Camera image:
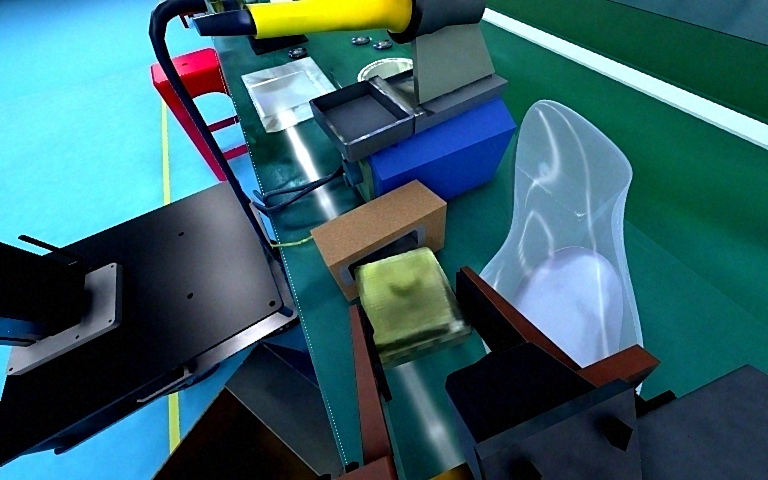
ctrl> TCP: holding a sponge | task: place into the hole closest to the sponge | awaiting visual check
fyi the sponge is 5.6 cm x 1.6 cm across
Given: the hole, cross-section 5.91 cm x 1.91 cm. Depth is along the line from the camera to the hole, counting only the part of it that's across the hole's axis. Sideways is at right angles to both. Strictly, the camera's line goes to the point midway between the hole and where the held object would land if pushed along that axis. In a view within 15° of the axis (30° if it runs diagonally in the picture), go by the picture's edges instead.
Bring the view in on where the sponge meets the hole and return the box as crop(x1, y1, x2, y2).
crop(300, 210, 490, 400)
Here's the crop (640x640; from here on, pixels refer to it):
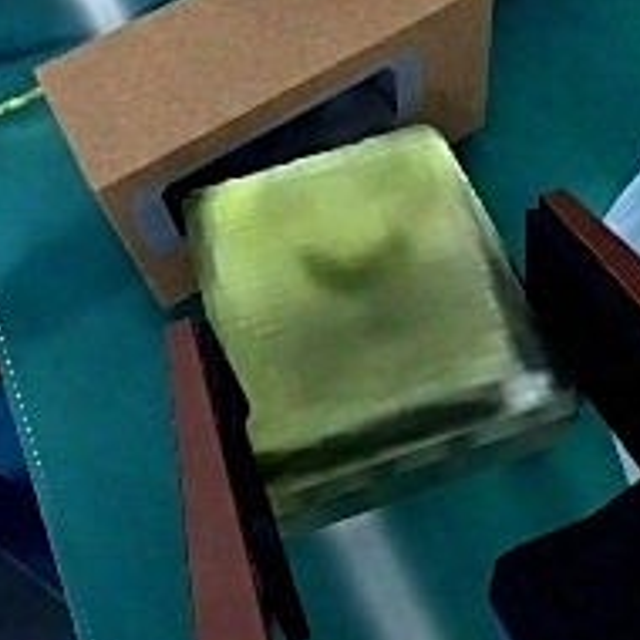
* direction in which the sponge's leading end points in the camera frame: [-0.28, -0.69, 0.67]

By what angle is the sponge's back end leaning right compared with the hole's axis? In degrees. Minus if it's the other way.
-12

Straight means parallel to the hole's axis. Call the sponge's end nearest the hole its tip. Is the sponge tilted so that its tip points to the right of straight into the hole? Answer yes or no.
yes
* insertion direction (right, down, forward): [-0.49, -0.61, 0.63]
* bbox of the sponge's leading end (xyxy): [180, 116, 428, 230]
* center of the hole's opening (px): [287, 150]
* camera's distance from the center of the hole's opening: 17.5 cm

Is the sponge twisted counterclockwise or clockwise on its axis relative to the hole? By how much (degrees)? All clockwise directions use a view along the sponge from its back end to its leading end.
clockwise, 3°

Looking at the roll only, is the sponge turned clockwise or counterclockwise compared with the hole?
clockwise
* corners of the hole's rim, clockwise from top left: [158, 190], [394, 62], [397, 116], [181, 237]
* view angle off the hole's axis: 54°
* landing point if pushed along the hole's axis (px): [286, 143]
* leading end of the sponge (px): [309, 174]
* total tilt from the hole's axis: 13°
